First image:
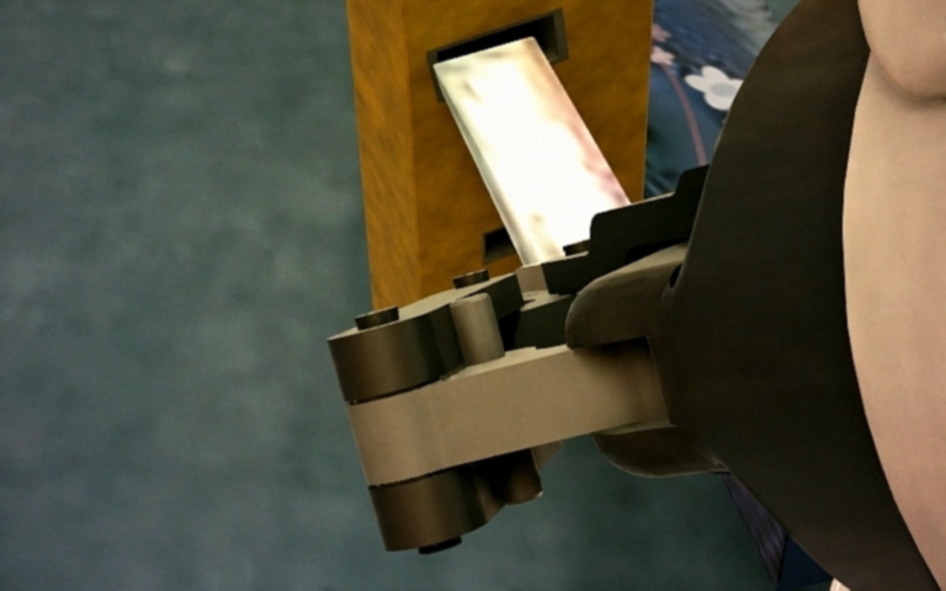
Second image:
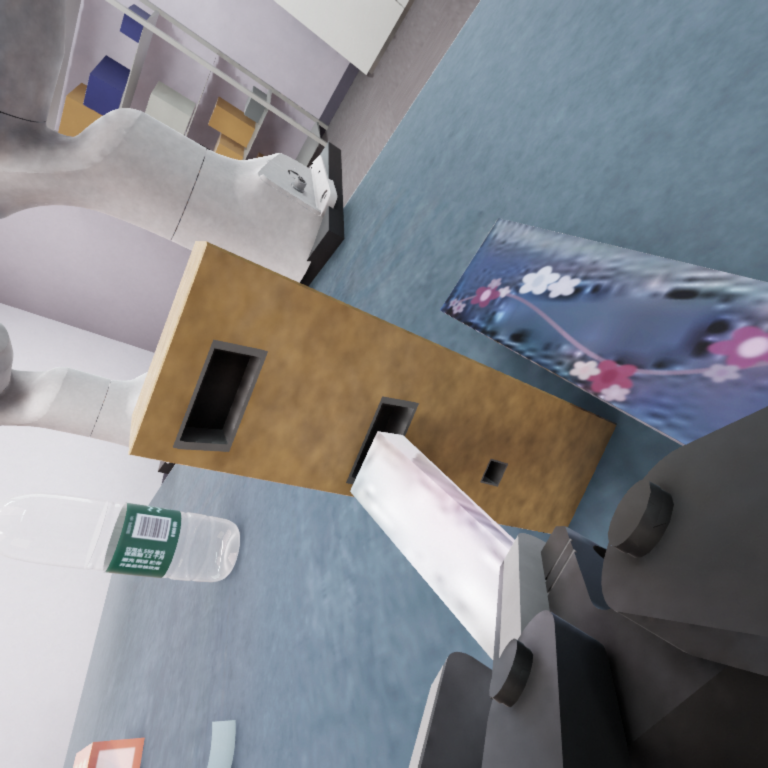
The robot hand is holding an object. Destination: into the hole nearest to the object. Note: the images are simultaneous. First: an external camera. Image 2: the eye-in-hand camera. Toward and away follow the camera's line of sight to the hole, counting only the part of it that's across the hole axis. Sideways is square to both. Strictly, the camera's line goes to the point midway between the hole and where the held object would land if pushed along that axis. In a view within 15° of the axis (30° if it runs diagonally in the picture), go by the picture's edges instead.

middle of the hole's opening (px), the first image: (499, 55)
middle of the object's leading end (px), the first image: (484, 62)
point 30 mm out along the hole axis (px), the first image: (576, 151)
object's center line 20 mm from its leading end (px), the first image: (525, 140)
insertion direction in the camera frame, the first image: [-0.44, -0.64, 0.63]
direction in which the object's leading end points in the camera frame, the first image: [-0.36, -0.75, 0.56]
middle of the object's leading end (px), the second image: (373, 461)
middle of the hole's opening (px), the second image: (383, 442)
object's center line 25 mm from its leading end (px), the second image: (423, 514)
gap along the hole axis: 4 mm
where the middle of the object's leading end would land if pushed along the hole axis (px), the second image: (367, 455)
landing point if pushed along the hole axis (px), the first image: (474, 50)
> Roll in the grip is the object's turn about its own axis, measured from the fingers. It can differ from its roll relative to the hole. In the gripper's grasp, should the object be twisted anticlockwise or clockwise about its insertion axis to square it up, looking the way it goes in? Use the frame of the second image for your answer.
Clockwise
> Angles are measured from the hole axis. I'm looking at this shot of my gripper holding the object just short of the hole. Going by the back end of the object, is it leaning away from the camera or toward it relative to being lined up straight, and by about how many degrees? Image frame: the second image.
Away from the camera, 8.5°
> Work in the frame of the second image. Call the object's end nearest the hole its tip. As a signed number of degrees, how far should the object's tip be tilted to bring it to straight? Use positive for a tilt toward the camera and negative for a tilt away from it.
-8.5°
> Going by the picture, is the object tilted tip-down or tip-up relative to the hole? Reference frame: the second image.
tip-up
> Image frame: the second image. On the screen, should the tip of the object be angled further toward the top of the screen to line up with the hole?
No
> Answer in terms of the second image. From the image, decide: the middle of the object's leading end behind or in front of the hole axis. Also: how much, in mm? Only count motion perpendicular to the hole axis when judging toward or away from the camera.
in front, 1 mm
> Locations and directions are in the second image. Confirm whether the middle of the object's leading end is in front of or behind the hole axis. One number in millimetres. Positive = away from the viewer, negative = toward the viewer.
-1
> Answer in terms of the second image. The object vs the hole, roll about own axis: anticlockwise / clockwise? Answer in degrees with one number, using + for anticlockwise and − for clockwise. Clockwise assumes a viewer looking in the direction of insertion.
1.0
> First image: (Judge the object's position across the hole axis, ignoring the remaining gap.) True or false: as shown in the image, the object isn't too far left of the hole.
False
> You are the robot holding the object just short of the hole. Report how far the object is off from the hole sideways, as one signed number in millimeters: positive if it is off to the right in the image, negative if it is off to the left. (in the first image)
-3 mm
